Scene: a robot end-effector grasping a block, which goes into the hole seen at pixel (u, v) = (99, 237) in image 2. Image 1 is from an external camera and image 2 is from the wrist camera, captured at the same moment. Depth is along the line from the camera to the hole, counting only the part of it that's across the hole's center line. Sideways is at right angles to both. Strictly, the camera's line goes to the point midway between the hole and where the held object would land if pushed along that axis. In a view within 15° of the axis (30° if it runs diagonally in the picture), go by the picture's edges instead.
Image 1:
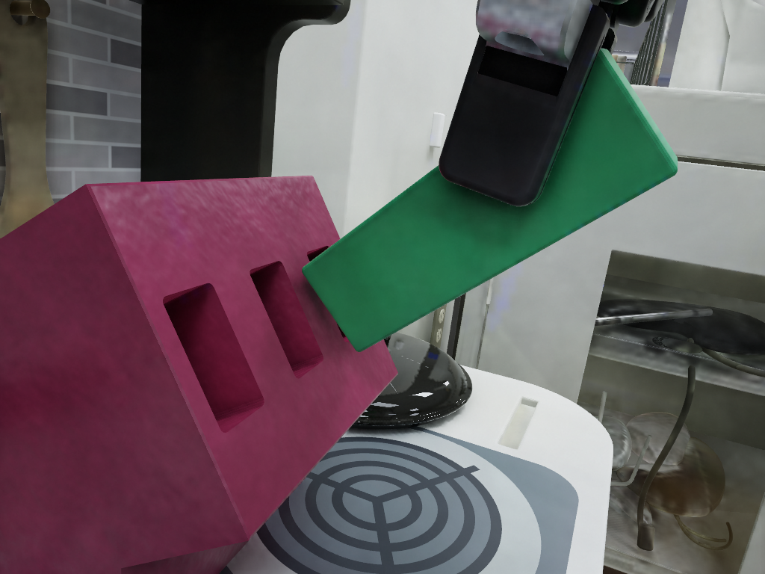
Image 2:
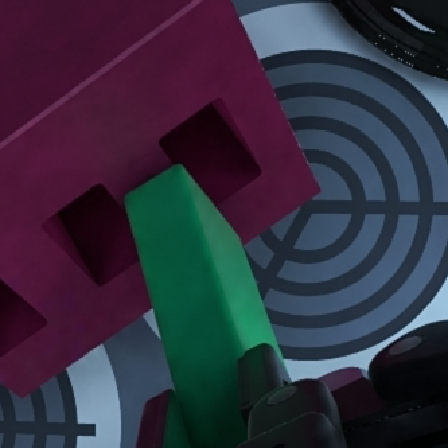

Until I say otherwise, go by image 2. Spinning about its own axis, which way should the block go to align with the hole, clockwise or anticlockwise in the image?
It should go clockwise.

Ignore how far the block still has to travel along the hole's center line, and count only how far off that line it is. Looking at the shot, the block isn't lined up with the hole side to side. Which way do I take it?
Left

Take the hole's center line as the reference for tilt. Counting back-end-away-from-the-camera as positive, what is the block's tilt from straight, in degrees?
-9 degrees

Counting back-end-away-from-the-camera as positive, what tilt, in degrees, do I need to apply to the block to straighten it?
9 degrees

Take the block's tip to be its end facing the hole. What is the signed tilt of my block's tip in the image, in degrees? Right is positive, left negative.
11°

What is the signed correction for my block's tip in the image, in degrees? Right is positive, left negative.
-11°

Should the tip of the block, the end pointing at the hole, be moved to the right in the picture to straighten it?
No

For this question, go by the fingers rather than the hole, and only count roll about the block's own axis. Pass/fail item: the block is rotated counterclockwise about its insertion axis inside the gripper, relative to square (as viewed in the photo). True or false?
True

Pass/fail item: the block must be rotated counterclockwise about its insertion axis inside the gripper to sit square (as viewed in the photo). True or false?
False

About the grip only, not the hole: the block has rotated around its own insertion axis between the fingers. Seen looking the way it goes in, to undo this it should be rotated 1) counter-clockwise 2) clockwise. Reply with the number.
2
